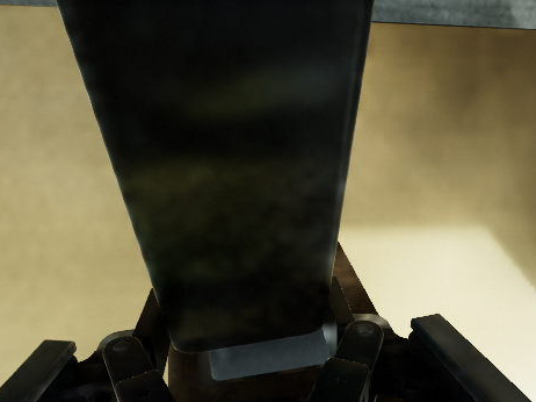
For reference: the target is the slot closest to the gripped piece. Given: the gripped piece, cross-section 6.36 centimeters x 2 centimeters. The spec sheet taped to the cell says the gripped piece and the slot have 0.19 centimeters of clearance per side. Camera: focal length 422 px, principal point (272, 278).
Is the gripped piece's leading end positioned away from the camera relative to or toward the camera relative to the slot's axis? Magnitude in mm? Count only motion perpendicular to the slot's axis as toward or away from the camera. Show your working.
Leading end at (247, 326), slot at (287, 347)
Gap along the axis ≈ 6.8 mm
Pushed straight in, it lands at (248, 337)
Its miss has a component of 11.2 px away from the camera
Scale that way ≈ 1.71 px/mm
Offset = 11.2 / 1.71 = 6.5 mm
Answer: away, 6.5 mm
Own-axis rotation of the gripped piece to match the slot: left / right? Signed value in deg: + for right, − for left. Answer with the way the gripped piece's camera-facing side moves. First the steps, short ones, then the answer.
Across its leading end, its midline runs from (184, 336) to (308, 317)
Matched to the slot, that would run from (184, 337) to (308, 316)
So it's rolled about 1° left
Answer: 1
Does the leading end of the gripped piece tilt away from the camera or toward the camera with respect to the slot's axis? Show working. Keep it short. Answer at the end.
If it were straight, the gripped piece would be seen about 44° from end-on
It's seen about 31° from end-on
Its back end leans 44 - 31 = 13° toward the camera, so its leading end points away from the camera
Answer: away
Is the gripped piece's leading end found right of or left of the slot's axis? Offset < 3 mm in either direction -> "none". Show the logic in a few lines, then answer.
Leading end at (247, 326), slot at (287, 347)
Gap along the axis ≈ 6.8 mm
Pushed straight in, it lands at (248, 337)
Its miss has a component of 38.4 px left
Scale that way ≈ 2.28 px/mm
Offset = 38.4 / 2.28 = 16.8 mm
Answer: left
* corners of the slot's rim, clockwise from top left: (207, 338), (352, 317), (371, 355), (211, 382)
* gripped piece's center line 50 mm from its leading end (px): (240, 250)
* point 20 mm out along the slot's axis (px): (287, 313)
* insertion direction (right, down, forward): [0.02, 0.77, 0.63]
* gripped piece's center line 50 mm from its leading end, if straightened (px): (239, 229)
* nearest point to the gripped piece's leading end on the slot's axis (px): (287, 336)
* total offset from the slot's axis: 18.1 mm
